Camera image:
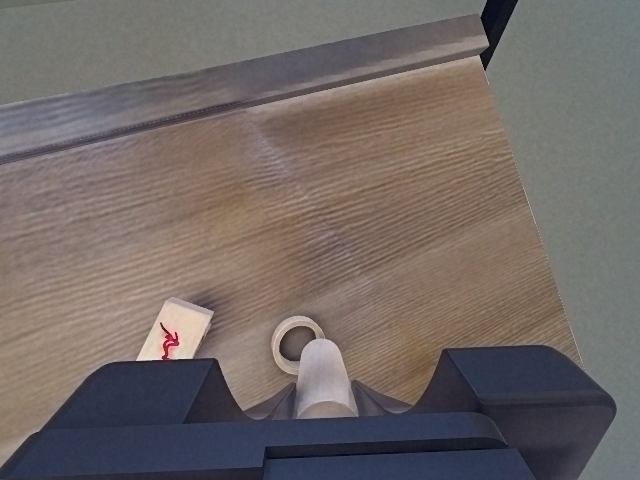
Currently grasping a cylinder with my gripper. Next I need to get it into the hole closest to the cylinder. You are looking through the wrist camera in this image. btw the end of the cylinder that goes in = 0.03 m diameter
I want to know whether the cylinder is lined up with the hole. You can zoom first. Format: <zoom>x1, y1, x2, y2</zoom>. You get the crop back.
<zoom>250, 260, 430, 440</zoom>
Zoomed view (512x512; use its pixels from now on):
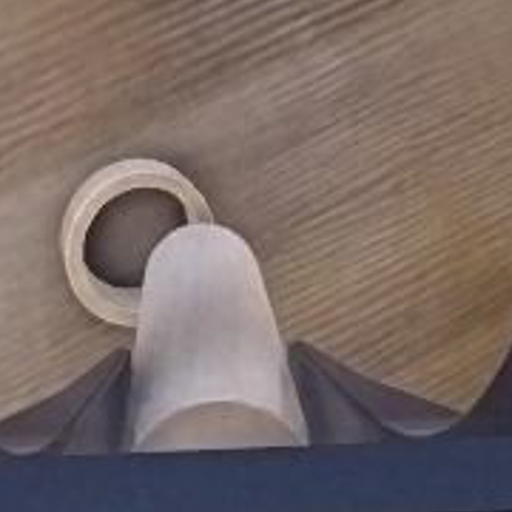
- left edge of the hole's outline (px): (81, 253)
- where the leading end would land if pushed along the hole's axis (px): (186, 260)
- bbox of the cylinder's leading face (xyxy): [144, 223, 260, 343]
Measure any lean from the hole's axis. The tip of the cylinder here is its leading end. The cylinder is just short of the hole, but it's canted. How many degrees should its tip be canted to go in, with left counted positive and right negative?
+13.6°
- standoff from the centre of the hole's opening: 16 mm
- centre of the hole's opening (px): (143, 248)
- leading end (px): (202, 283)
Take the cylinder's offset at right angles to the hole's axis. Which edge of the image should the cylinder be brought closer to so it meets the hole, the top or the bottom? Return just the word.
top
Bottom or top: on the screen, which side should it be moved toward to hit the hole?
top
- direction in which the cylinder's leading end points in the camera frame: [-0.02, 0.08, 1.00]
